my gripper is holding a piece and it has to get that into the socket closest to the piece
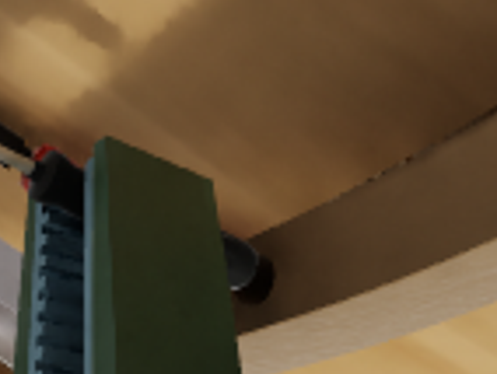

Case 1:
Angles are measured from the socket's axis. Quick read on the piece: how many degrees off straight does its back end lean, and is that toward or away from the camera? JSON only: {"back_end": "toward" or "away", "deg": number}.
{"back_end": "away", "deg": 4}
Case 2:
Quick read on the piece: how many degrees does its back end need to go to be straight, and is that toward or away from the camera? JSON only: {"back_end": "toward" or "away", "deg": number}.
{"back_end": "toward", "deg": 4}
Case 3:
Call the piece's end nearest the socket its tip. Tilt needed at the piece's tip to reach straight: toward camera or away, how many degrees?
Away, 4°
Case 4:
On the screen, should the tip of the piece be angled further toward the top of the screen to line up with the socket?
Yes
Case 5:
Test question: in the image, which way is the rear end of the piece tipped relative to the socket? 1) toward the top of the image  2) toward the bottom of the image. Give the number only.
1
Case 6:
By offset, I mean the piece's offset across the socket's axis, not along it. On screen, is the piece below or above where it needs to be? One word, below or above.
above
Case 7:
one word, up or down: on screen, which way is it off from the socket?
up
